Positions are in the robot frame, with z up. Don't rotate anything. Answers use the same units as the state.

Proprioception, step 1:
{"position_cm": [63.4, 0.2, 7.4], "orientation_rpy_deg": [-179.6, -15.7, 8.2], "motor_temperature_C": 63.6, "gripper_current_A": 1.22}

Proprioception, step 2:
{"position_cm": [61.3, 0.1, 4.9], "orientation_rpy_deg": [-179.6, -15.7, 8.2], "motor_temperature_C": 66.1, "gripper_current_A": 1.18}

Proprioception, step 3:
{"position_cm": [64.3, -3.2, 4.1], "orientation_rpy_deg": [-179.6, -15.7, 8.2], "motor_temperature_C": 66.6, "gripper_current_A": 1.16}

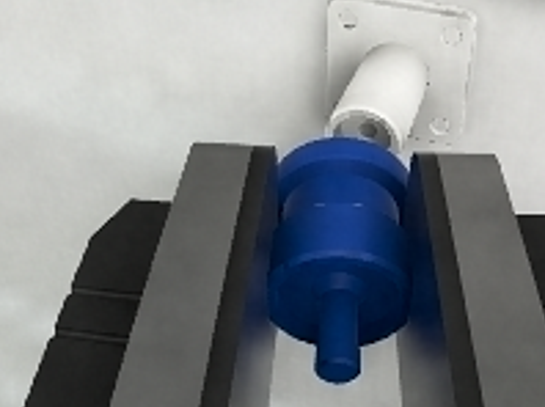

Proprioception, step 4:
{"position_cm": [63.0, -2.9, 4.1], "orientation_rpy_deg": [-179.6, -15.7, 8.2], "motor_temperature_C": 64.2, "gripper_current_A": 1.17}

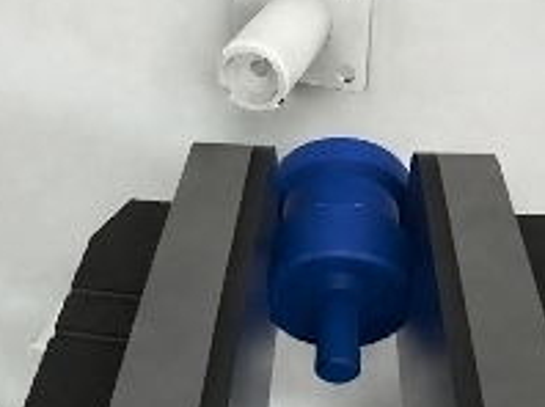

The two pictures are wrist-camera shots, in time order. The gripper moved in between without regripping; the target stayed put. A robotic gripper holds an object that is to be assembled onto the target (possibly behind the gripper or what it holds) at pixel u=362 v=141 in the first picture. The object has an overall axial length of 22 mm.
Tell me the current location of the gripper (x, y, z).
[63.0, -2.9, 4.1]
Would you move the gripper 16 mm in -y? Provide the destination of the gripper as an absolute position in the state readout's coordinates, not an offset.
[63.0, -4.5, 4.1]
